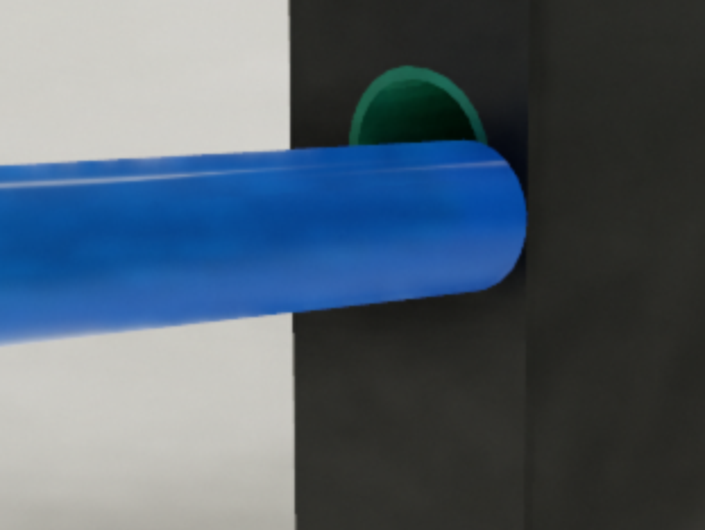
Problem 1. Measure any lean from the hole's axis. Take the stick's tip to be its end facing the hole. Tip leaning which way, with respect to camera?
Away from the camera.
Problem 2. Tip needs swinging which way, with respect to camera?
Toward the camera.
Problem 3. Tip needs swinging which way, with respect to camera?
Toward the camera.
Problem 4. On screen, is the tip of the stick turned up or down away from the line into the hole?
down
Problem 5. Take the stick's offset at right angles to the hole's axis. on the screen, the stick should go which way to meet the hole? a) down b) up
b
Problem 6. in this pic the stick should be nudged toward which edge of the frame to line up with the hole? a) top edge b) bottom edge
a
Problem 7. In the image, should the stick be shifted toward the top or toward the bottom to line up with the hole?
Toward the top
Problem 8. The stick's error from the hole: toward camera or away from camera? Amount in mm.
Toward camera, 3.7 mm.
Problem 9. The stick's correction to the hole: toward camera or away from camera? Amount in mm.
Away from camera, 3.7 mm.
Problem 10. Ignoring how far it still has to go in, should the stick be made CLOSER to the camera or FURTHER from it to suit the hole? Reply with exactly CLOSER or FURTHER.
FURTHER
